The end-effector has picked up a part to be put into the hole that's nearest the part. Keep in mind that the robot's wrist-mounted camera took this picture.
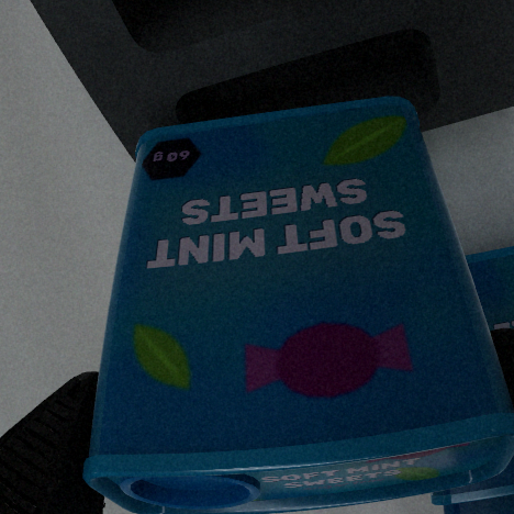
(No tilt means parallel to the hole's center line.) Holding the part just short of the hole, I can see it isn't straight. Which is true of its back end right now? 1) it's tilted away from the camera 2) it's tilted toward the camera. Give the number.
2
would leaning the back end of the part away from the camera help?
yes
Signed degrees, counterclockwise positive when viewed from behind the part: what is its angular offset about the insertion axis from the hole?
-10.0
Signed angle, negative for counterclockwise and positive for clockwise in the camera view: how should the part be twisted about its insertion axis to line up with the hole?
-10.0°
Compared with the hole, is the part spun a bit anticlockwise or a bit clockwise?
clockwise
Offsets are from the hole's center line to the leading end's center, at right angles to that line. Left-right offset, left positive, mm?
11.7 mm
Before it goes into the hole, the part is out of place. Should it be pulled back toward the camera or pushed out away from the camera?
Pulled back
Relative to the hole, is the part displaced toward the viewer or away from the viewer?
Away from the viewer
